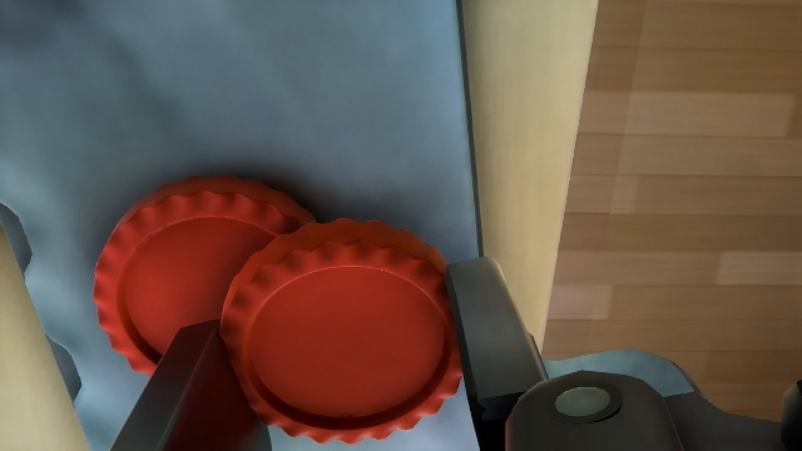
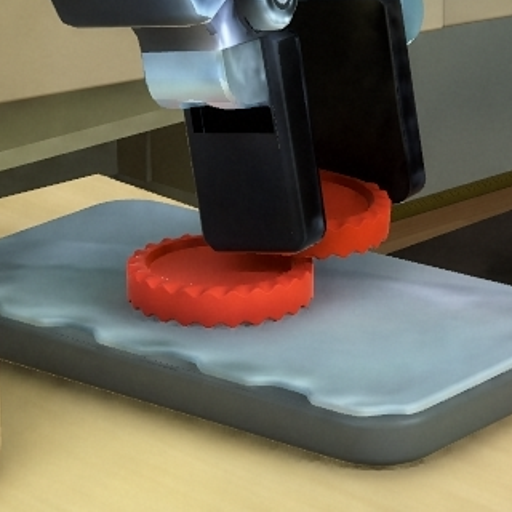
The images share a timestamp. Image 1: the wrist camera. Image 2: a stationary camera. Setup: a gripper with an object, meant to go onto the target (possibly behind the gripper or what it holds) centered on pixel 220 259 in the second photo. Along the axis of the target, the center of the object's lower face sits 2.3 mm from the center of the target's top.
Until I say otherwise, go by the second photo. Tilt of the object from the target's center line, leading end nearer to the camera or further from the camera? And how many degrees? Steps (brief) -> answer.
Leading end at (297, 227)
10 mm back along its center line: (301, 173)
If it were straight, that would be at (297, 172)
The difference has a component of 0.6 px nearer to the camera
At about 1.69 px/mm, that's 0.6 / 1.69 = 0.4 mm
Its rear end leans asin(0.4 / 10) = 2° that way, so its leading end points further from the camera
=> 2 degrees further
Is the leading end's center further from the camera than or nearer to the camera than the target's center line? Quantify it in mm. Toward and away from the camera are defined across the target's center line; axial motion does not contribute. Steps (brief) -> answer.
The second photo: leading end at (297, 227), target at (220, 259)
The first photo: leading end at (346, 322), target at (218, 304)
Let g be the gap along the axis, d the offset away from the second photo's camera, and s the offset to the right in the second photo
s ≈ 13.4 mm
In the second photo it looks 5.4 mm out along the axis: 0.95 g + 0.32 d - 0.01 s = 5.4
In the first photo it looks -1.5 mm out along the axis: 0.54 g - 0.75 d + 0.38 s = -1.5
Solving: g = 2.3 mm, d = 10.4 mm
=> 10.4 mm further
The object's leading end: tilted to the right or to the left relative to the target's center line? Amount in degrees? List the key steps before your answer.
Leading end at (297, 227)
10 mm back along its center line: (301, 173)
If it were straight, that would be at (297, 172)
The difference has a component of 4.0 px to the right
At about 5.77 px/mm, that's 4.0 / 5.77 = 0.7 mm
Its rear end leans asin(0.7 / 10) = 4° that way, so its leading end points to the left
=> 4 degrees left
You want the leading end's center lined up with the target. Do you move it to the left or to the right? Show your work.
Leading end at (297, 227), target at (220, 259)
Gap along the axis ≈ 2.3 mm
Pushed straight on, it lands at (297, 240)
Its miss has a component of 77.2 px to the right
Scale that way ≈ 5.78 px/mm
Offset = 77.2 / 5.78 = 13.4 mm
=> Left
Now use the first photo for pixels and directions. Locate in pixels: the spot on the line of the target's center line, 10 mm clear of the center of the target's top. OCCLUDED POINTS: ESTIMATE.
(206, 349)
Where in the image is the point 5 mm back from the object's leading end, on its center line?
(348, 346)
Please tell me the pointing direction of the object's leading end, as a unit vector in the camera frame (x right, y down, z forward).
[-0.09, -0.50, 0.86]
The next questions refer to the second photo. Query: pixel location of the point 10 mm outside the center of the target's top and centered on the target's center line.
(219, 204)
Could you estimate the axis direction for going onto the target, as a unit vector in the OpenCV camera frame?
[0.00, 0.95, 0.30]
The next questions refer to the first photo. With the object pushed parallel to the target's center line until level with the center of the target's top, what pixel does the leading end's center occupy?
(346, 312)
